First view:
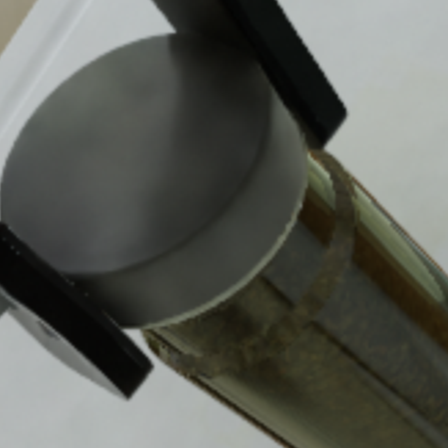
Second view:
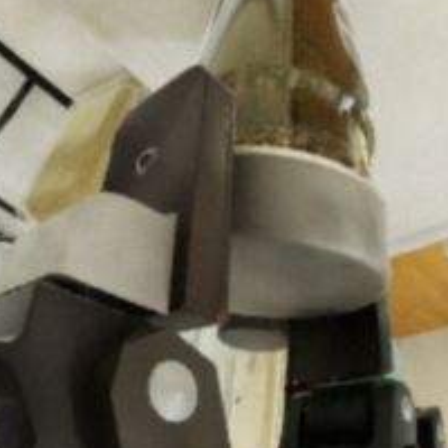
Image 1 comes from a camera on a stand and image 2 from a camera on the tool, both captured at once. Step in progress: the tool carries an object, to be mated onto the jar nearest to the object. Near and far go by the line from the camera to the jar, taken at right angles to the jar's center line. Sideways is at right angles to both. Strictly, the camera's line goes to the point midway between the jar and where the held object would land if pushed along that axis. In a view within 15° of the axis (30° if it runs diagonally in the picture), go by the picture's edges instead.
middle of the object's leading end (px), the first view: [172, 202]
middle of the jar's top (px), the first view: [196, 215]
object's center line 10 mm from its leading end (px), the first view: [141, 163]
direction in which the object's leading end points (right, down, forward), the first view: [0.33, 0.49, 0.81]
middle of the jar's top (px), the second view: [270, 197]
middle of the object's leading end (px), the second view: [264, 218]
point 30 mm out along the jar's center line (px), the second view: [257, 347]
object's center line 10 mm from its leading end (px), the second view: [259, 269]
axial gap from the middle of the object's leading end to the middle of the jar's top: 5.6 mm
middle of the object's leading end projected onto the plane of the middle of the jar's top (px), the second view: [266, 194]
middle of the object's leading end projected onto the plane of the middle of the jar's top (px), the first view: [194, 221]
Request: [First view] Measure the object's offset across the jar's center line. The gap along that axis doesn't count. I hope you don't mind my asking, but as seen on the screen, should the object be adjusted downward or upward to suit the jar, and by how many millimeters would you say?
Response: Upward, 1.0 mm
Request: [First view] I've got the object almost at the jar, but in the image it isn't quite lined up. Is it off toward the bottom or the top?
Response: bottom
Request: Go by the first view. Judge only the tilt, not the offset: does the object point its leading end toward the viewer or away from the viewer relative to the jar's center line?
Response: away
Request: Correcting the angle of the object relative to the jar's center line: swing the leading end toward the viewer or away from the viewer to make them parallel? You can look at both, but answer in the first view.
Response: toward
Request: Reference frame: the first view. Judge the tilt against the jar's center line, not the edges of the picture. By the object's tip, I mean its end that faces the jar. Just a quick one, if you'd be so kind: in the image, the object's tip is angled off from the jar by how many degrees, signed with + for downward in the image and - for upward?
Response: +8.4°
